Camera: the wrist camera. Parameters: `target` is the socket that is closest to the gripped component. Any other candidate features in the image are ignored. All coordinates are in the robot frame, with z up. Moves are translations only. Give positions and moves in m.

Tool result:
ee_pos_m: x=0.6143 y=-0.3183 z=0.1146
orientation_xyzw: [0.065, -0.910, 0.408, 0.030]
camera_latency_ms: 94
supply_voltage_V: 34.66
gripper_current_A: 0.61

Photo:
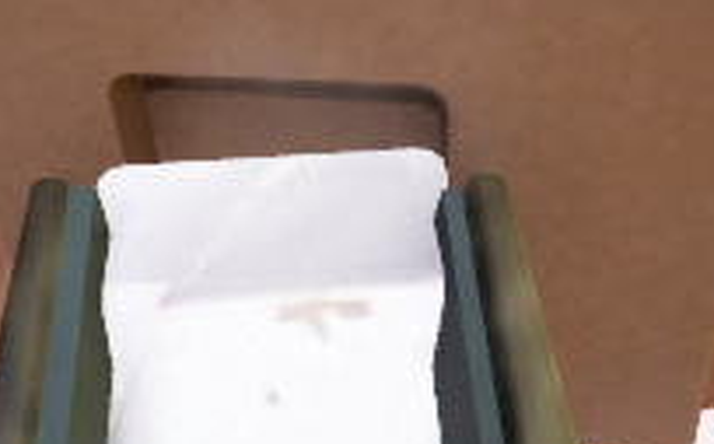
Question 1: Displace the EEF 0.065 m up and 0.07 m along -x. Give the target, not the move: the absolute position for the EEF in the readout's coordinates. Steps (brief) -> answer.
Now at x=0.6143 y=-0.3183 z=0.1146
Move by x=-0.0700 y=0.0000 z=0.0650
x: 0.6143 - 0.0700 = 0.5443
y: -0.3183 + 0.0000 = -0.3183
z: 0.1146 + 0.0650 = 0.1796
Final answer: x=0.5443 y=-0.3183 z=0.1796
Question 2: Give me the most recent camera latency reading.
94 ms
